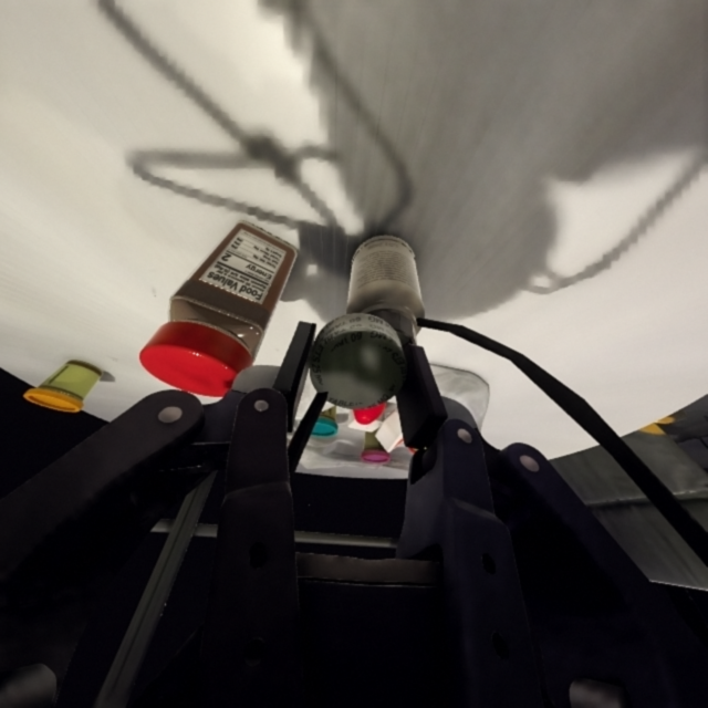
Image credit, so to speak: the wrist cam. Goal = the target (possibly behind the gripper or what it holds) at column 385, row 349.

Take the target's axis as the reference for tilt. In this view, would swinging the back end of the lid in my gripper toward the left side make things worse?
No
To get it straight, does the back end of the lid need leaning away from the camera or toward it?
Away from the camera
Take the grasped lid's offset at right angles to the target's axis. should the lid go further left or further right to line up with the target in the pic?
further right
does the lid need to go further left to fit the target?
no
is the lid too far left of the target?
yes
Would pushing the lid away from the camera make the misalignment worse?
No
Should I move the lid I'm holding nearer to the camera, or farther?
I should move it farther.
